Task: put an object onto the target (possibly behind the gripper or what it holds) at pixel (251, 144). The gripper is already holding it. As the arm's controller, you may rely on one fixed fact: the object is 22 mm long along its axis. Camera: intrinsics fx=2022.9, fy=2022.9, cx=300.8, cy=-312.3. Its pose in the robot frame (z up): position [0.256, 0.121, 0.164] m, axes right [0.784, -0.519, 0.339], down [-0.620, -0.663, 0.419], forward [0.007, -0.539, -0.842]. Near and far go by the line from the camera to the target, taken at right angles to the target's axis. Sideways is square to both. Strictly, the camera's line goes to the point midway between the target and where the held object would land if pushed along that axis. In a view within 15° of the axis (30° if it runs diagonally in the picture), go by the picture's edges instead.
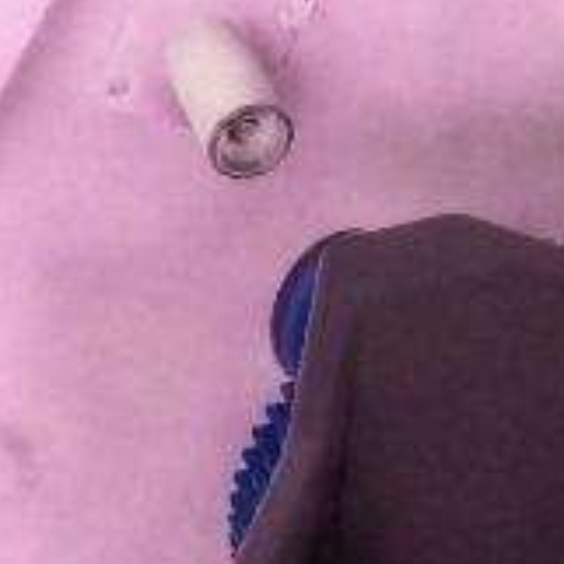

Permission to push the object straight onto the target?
Not yet. Swing the object's rear end 20° left and 9° away from the camera, pivoting on its leading end. Then push it straight on.

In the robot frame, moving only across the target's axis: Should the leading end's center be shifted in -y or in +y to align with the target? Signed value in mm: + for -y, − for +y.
0

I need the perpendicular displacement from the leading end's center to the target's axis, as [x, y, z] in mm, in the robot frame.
[0.2, 0.3, 0.0]

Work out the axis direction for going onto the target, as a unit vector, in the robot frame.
[0.00, 0.00, -1.00]

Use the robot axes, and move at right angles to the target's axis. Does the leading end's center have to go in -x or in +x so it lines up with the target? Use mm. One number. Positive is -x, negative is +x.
0

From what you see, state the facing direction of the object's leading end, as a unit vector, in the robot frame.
[-0.36, -0.06, -0.93]

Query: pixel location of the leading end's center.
(335, 307)

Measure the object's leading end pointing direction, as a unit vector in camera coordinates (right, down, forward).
[-0.57, -0.12, 0.81]

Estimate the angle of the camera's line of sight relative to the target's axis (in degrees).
42°

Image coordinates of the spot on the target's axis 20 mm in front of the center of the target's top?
(328, 290)

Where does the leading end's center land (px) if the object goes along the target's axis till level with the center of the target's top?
(252, 147)

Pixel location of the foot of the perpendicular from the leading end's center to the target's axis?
(335, 303)

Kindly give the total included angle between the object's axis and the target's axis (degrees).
22°
